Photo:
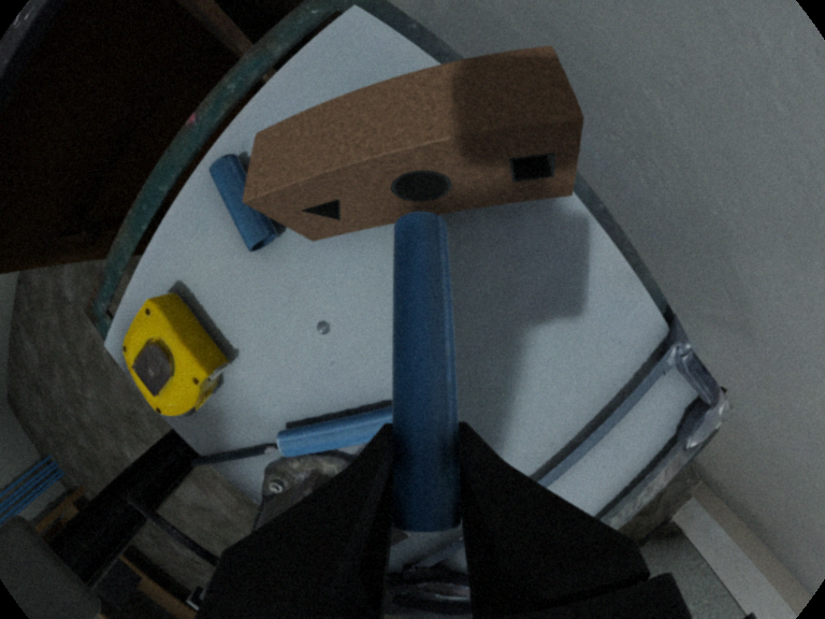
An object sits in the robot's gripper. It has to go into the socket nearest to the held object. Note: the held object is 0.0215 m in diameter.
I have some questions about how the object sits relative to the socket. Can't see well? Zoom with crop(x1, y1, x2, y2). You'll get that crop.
crop(240, 150, 520, 430)
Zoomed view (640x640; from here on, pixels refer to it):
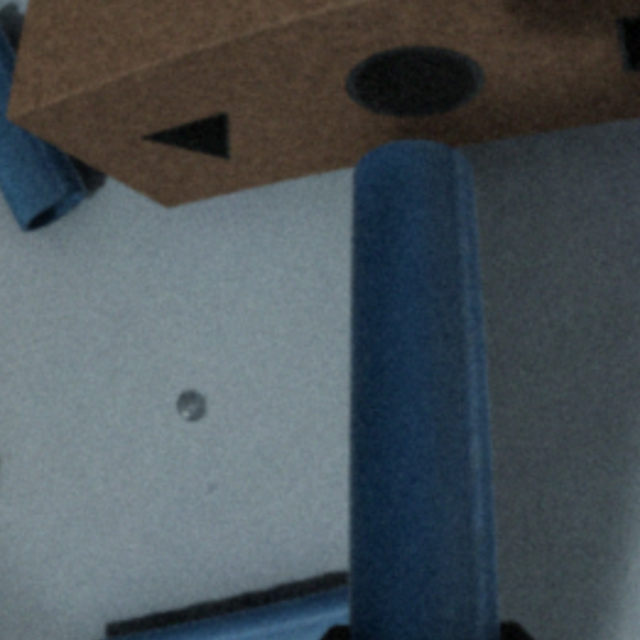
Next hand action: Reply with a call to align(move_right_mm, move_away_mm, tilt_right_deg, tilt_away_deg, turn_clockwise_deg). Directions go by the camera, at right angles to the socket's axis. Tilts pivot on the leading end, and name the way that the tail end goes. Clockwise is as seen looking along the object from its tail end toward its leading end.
align(1.4, -4.3, 1, 12, 0)
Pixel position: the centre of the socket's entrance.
[415, 84]
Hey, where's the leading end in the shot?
[412, 175]
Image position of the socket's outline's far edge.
[416, 113]
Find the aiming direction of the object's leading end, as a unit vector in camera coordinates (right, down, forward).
[-0.01, -0.92, 0.38]
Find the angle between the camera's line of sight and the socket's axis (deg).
59°
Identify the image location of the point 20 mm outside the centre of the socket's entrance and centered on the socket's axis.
[421, 182]
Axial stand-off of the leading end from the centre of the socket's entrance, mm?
17 mm
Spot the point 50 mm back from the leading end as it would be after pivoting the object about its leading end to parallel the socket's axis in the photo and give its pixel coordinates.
[427, 458]
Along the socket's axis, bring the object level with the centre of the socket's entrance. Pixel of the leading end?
[408, 96]
